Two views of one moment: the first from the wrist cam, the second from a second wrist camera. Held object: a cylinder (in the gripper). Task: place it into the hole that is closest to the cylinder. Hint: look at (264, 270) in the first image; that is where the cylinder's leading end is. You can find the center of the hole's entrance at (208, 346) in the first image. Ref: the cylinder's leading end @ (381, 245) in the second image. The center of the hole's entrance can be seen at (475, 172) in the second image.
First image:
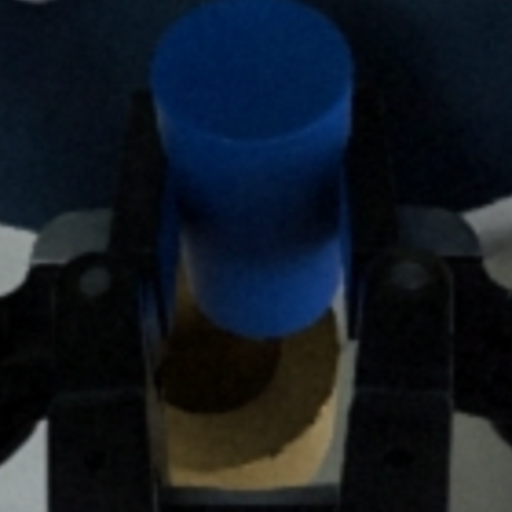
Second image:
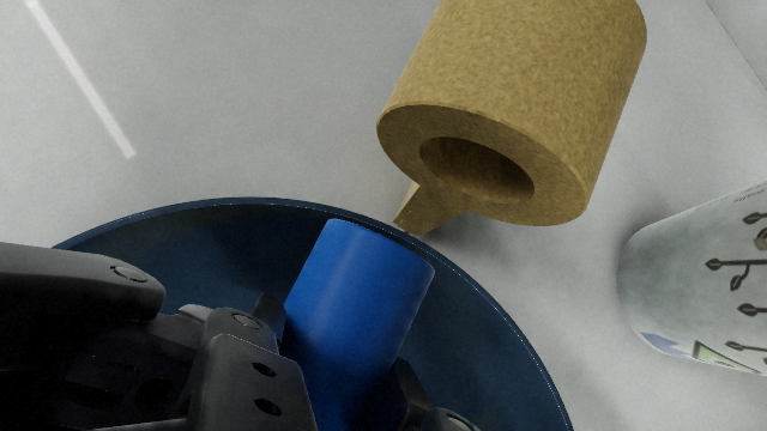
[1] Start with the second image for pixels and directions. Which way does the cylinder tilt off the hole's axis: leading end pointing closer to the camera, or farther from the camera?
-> closer

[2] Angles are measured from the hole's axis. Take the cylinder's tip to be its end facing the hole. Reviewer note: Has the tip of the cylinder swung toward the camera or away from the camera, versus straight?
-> The tip has swung 4° toward the camera.

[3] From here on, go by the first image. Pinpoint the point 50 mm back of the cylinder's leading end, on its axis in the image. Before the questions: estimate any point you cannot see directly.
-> (253, 107)

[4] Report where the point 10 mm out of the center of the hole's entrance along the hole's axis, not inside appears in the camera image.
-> (204, 328)

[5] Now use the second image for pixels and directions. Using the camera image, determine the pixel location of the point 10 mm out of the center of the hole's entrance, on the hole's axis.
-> (460, 205)

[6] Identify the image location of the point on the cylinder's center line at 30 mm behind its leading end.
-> (326, 358)

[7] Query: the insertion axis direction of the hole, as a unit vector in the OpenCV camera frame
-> [0.42, -0.86, 0.28]

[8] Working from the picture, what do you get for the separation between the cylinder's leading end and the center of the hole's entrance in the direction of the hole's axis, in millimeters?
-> 27.7 mm

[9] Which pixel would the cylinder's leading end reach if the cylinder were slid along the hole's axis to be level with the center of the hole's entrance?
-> (426, 153)

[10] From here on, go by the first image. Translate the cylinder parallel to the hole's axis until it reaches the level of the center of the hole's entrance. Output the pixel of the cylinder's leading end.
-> (268, 325)

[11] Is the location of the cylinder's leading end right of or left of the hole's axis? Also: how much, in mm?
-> right, 13.4 mm
